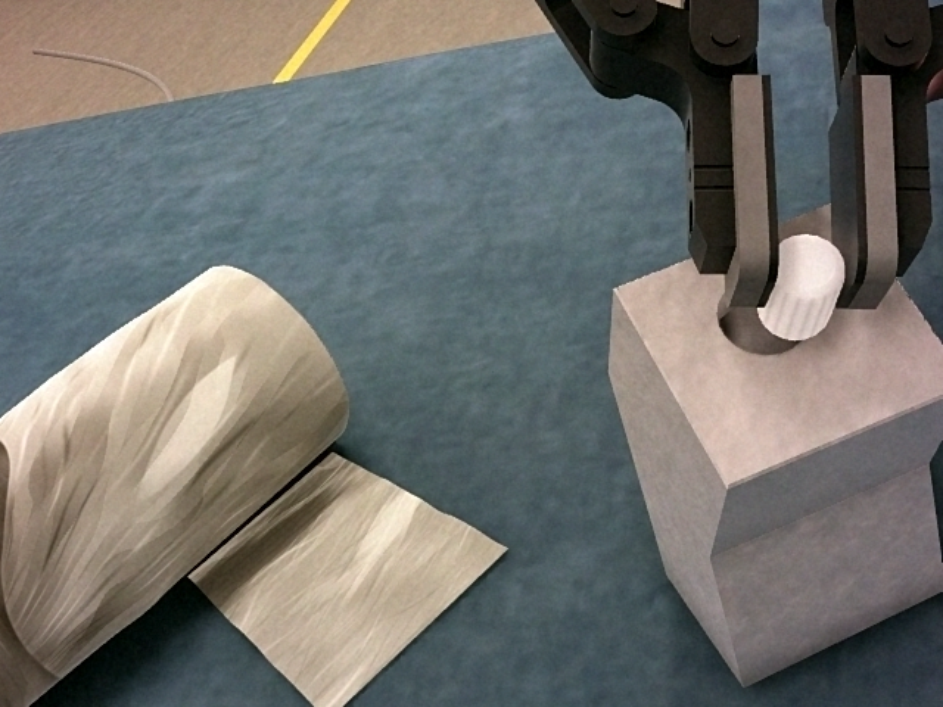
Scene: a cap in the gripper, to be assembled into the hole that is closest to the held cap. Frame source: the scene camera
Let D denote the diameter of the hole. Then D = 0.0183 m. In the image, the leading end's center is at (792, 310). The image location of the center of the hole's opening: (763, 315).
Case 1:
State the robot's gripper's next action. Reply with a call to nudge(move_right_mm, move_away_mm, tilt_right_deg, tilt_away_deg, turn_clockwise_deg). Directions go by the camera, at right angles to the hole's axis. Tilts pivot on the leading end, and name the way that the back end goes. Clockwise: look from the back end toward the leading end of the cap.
nudge(-5.1, 5.7, -1, 5, 0)
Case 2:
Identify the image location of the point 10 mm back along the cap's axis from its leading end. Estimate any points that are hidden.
(800, 286)
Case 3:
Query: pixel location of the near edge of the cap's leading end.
(784, 342)
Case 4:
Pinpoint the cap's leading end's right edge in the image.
(828, 320)
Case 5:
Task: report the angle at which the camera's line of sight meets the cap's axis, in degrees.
28
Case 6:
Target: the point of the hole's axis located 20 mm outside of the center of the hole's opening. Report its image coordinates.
(777, 260)
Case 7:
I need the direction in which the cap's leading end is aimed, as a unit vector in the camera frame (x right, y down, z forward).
[0.06, 0.42, 0.90]
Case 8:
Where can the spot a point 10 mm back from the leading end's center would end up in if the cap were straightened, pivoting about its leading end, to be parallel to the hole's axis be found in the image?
(800, 282)
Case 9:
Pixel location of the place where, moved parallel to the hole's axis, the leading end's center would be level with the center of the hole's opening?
(782, 345)
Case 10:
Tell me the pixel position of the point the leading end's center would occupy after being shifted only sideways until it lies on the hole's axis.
(772, 280)
